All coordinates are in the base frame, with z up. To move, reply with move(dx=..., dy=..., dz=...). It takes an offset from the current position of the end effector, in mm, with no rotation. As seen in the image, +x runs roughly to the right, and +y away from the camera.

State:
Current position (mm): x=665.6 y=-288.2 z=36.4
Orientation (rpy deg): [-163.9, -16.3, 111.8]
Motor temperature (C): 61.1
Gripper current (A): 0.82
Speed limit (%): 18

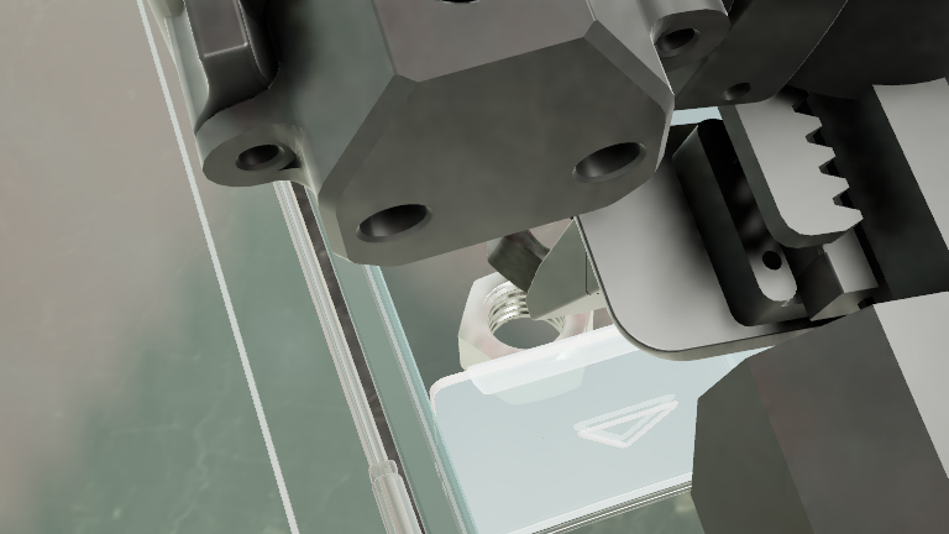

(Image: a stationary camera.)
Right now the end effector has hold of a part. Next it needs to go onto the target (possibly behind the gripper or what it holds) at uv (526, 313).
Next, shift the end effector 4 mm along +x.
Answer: move(dx=4.0, dy=0.0, dz=0.0)
